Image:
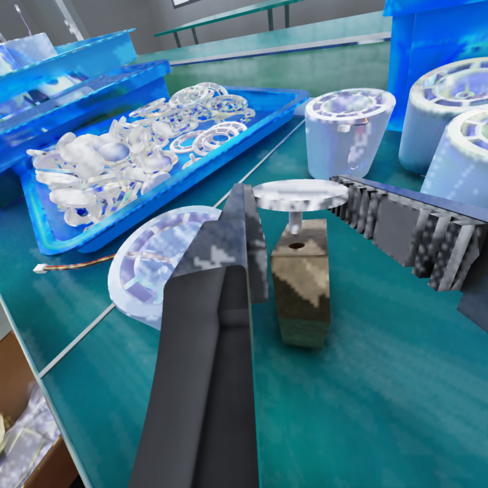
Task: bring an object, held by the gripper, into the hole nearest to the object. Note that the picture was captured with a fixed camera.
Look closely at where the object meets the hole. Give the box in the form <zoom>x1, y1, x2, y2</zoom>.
<zoom>240, 150, 340, 250</zoom>
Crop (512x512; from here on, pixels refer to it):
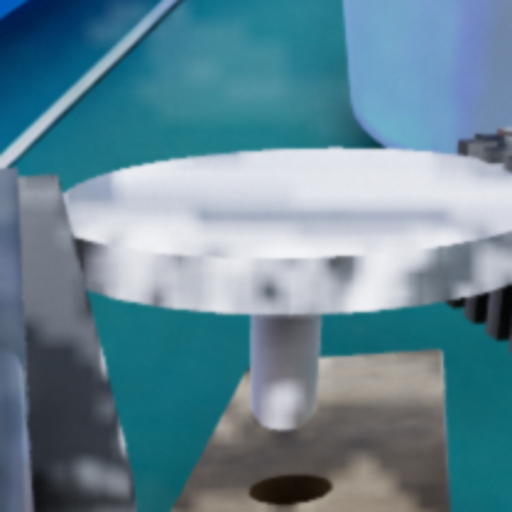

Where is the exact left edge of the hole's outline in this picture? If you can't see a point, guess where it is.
(248, 492)

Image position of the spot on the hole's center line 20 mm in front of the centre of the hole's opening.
(265, 208)

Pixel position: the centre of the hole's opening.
(290, 489)

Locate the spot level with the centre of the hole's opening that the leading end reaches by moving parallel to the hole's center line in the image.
(287, 480)

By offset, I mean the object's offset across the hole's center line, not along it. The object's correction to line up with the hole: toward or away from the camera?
Toward

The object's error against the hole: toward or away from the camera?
Away

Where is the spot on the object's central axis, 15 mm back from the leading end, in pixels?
(289, 213)

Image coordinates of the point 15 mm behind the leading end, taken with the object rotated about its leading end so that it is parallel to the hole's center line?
(264, 211)

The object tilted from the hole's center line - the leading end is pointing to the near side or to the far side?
far side

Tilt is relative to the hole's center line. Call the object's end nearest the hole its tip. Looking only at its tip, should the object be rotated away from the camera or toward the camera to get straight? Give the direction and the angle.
Toward the camera, 5°

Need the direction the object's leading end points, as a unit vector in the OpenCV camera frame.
[0.07, 0.90, 0.43]

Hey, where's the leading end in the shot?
(282, 421)

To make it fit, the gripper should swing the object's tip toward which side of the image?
Right
